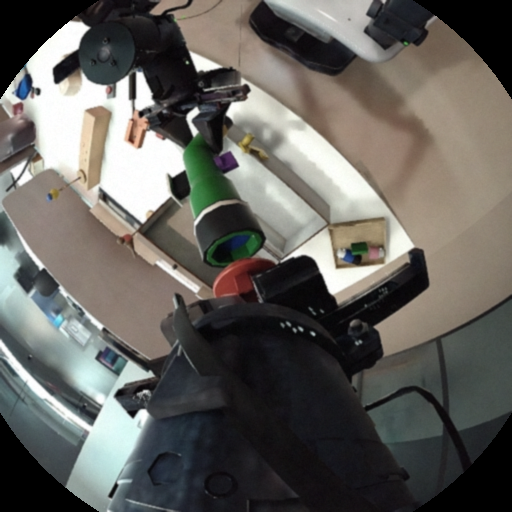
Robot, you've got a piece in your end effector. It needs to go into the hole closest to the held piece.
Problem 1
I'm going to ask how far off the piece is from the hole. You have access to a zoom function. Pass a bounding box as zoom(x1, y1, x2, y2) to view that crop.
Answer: zoom(170, 200, 300, 330)
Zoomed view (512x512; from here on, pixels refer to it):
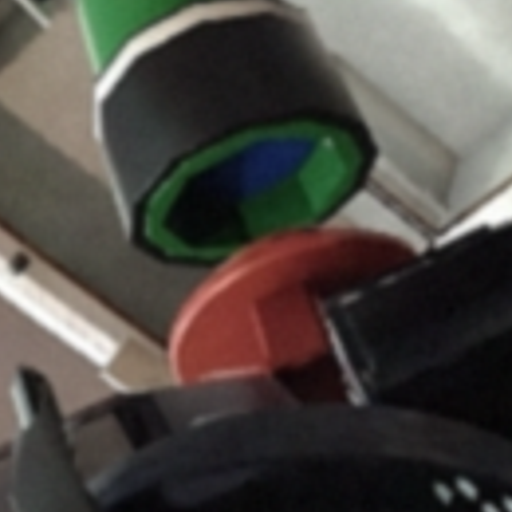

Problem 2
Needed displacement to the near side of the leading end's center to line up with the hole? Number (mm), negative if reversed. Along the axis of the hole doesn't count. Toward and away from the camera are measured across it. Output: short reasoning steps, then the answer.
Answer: Leading end at (293, 290), hole at (256, 197)
Gap along the axis ≈ 25.1 mm
Pushed straight in, it lands at (254, 196)
Its miss has a component of 1.4 px to the near side
Scale that way ≈ 2.11 px/mm
Offset = 1.4 / 2.11 = 0.7 mm
Final answer: -0.7

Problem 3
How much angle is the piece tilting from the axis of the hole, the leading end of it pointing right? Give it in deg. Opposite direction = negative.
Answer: 3

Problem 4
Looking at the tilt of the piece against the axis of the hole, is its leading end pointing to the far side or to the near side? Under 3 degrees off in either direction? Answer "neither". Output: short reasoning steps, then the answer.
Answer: If it were straight, the piece would be seen about 68° from end-on
It's seen about 52° from end-on
Its rear end leans 68 - 52 = 16° to the near side, so its leading end points to the far side
Final answer: Far side
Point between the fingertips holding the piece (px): (331, 376)
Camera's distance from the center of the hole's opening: 18.8 cm
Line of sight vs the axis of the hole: 61 degrees
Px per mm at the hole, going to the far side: 2.1
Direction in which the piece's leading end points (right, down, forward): [-0.30, -0.68, 0.67]
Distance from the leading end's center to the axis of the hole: 0.8 mm
